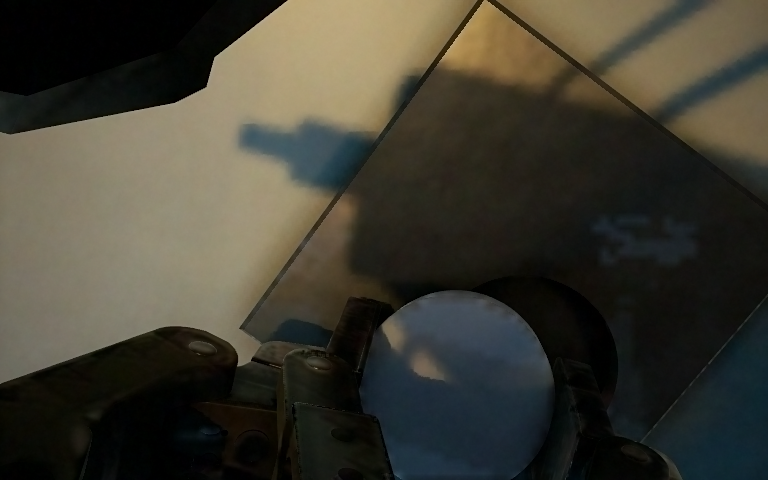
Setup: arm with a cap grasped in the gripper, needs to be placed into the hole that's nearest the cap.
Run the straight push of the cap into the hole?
Not yet. Swing the cap's rear end 9 degrees further from the camera, pivoting on its leading end. Shift the cap 14.2 mm to the right and 1.0 mm nearer to the camera. Then slide it straight in.
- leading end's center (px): [456, 382]
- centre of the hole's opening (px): [521, 368]
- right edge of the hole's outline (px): [618, 361]
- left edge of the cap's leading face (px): [364, 388]
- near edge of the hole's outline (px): [514, 275]
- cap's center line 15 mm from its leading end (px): [453, 394]
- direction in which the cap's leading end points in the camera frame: [0.12, 0.00, 0.99]
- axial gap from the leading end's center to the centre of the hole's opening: 4.0 mm
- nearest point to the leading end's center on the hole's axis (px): [522, 373]
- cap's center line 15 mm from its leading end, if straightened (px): [455, 407]
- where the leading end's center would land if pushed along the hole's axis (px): [456, 376]
